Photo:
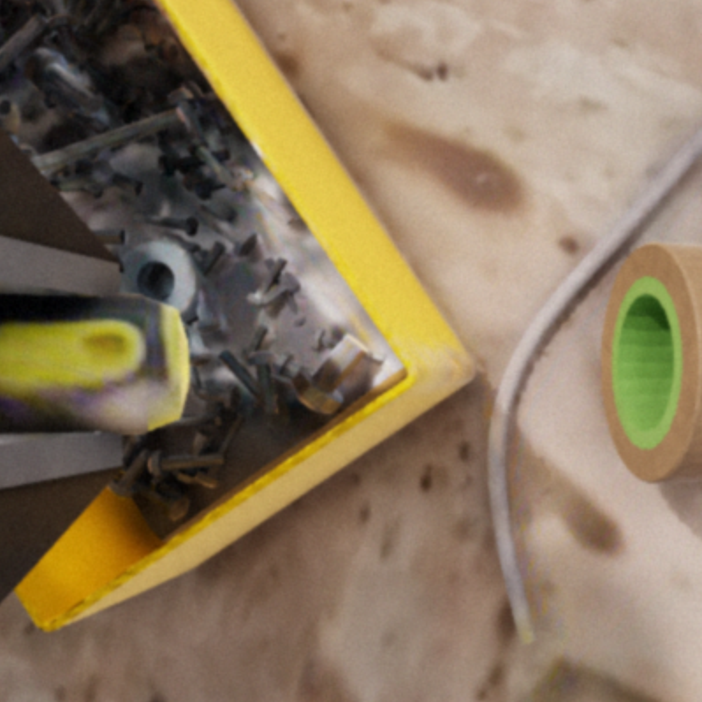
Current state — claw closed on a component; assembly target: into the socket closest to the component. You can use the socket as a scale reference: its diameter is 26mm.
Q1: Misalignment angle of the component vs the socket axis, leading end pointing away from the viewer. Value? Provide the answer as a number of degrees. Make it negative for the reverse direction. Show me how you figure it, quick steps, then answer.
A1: If it were straight, the component would be seen about 94° from end-on
It's seen about 88° from end-on
Its rear end leans 94 - 88 = 6° toward the viewer, so its leading end points away from the viewer
Answer: +6
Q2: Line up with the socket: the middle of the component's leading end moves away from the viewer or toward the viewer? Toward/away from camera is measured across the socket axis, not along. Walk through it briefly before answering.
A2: Leading end at [188, 364], socket at [643, 363]
Gap along the axis ≈ 80.4 mm
Pushed straight in, it lands at [615, 364]
Its miss has a component of 27.9 px away from the viewer
Scale that way ≈ 2.01 px/mm
Offset = 27.9 / 2.01 = 13.9 mm
Answer: Toward
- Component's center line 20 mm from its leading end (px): [57, 364]
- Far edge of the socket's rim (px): [617, 363]
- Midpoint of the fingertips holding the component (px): [40, 364]
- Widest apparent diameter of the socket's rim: 139 px
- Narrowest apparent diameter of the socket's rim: 57 px
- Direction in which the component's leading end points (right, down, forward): [0.91, -0.02, 0.41]
